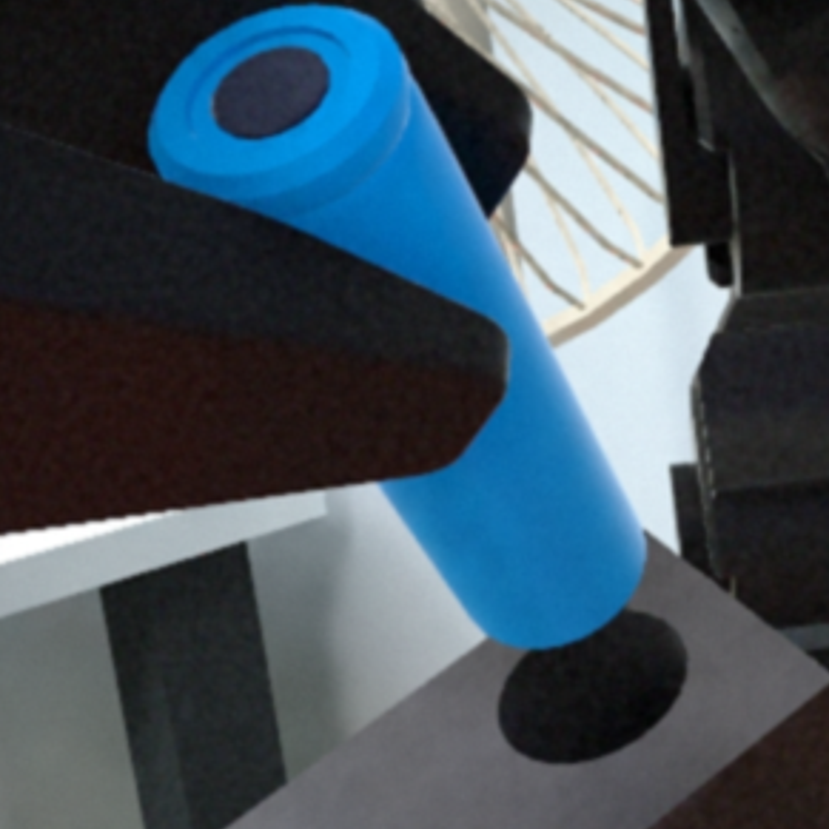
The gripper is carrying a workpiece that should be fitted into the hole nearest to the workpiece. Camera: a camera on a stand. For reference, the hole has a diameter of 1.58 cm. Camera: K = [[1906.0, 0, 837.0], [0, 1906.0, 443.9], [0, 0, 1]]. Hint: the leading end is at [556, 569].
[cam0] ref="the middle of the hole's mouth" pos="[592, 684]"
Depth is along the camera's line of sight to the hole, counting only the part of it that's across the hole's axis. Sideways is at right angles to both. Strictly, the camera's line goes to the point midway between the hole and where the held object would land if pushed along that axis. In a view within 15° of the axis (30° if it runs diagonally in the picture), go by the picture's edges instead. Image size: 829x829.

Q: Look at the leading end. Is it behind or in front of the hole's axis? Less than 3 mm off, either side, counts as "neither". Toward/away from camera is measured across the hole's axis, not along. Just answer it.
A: neither
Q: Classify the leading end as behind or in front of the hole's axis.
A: in front
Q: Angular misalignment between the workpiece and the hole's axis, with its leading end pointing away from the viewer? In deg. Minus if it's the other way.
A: 14.7
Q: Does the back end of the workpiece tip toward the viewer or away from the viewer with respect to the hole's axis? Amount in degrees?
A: 14.7 deg toward
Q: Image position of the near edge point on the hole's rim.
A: [624, 747]
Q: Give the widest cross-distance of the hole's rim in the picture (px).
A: 203
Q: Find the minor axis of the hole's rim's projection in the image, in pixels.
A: 135
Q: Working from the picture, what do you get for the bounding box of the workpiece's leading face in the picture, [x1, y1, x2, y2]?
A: [464, 489, 648, 654]
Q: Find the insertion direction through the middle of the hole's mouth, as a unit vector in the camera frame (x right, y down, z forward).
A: [0.26, 0.73, 0.63]
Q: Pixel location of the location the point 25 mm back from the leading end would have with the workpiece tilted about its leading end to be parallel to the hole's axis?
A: [422, 306]
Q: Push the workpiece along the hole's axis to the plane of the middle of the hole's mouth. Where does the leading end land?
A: [618, 691]
